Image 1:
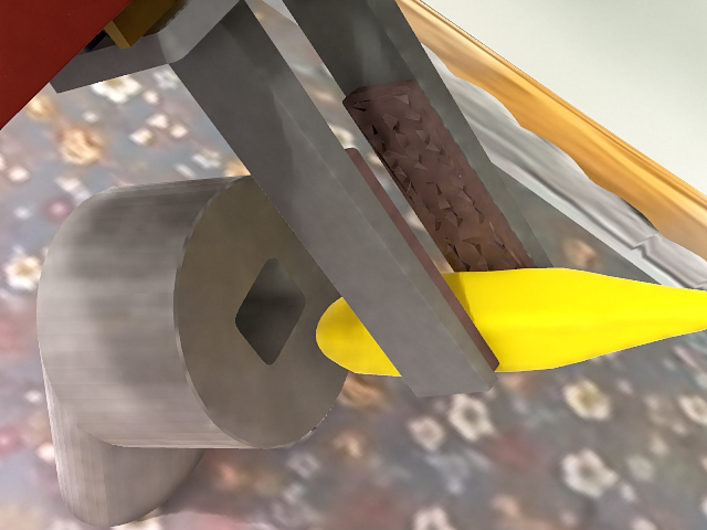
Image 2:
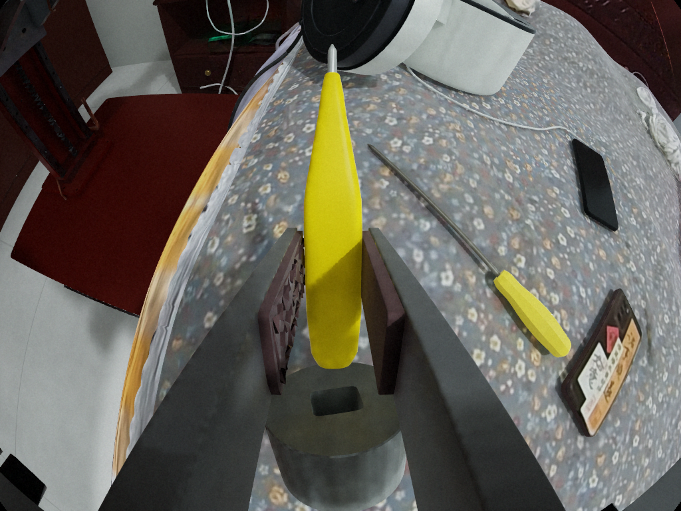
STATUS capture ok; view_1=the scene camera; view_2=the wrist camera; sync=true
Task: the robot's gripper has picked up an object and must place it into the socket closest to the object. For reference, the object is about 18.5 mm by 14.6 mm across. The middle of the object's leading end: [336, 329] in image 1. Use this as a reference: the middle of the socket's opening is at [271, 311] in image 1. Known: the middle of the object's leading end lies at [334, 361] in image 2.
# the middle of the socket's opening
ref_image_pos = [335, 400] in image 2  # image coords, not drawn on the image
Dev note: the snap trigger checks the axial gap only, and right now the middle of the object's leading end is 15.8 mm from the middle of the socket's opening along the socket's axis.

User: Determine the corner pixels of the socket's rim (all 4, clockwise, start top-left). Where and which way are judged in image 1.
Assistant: [271, 251], [308, 300], [270, 370], [231, 321]

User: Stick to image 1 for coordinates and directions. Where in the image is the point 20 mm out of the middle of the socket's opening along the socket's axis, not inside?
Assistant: [342, 308]

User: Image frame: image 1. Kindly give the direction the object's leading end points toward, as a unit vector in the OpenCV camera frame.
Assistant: [-0.71, 0.05, 0.71]

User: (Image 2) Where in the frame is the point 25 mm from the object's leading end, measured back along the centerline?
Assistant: [333, 302]

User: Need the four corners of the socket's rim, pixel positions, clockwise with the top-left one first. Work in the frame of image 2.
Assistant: [309, 391], [356, 385], [365, 408], [312, 417]

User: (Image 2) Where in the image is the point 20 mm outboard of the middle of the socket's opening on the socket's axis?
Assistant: [331, 359]

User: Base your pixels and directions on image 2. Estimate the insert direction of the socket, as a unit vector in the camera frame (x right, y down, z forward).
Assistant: [0.07, 0.98, 0.20]

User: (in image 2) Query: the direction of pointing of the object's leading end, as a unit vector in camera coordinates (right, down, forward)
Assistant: [0.00, 0.96, 0.27]

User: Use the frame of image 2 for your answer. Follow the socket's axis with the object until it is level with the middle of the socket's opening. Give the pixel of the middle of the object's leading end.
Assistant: [337, 392]

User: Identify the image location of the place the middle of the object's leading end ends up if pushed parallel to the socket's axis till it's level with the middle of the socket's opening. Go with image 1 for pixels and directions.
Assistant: [280, 331]

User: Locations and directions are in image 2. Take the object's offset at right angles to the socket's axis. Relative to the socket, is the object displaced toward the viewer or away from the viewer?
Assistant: Away from the viewer

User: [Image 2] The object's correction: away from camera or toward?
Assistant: Toward the camera.

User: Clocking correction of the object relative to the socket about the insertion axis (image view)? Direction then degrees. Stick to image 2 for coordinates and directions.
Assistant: CCW 6 deg

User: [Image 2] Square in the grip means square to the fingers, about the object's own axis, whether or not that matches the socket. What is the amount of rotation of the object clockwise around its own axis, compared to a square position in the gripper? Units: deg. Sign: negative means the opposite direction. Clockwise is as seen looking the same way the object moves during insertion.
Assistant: -3

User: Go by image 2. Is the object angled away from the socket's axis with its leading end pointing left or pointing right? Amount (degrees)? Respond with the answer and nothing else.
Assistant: 3° left

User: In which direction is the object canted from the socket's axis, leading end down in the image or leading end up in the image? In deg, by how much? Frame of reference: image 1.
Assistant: 1° down

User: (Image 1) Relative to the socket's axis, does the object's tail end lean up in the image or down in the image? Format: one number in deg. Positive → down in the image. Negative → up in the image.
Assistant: -1

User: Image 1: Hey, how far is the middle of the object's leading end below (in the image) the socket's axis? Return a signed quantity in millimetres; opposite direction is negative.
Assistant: 4.4

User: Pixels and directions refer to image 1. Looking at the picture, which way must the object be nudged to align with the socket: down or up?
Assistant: Up
